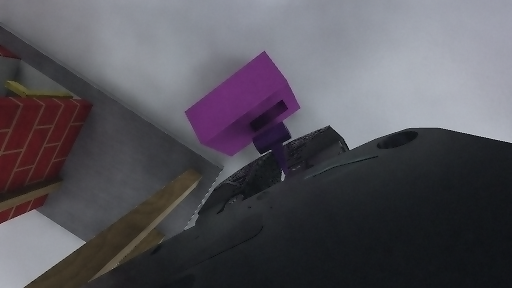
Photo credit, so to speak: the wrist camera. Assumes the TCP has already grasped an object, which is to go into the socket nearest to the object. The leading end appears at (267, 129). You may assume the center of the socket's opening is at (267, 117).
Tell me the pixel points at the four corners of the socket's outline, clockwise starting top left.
(245, 125), (282, 99), (288, 109), (254, 132)

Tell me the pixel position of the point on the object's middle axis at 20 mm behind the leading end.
(281, 155)

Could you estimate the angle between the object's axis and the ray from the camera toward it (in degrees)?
85°

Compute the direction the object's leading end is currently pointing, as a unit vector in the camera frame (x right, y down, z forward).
[-0.48, -0.87, 0.06]

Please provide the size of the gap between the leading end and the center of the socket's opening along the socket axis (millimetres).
4.9 mm

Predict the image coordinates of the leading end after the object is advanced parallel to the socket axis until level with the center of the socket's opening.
(263, 124)

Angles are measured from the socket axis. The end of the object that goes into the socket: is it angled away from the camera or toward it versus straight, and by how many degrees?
Toward the camera, 18°

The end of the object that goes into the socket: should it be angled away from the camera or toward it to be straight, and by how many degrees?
Away from the camera, 18°

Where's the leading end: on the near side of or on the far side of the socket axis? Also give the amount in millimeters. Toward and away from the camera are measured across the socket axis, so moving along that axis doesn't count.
Far side, 6.3 mm

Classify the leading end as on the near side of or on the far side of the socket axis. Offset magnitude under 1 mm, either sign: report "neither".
Far side
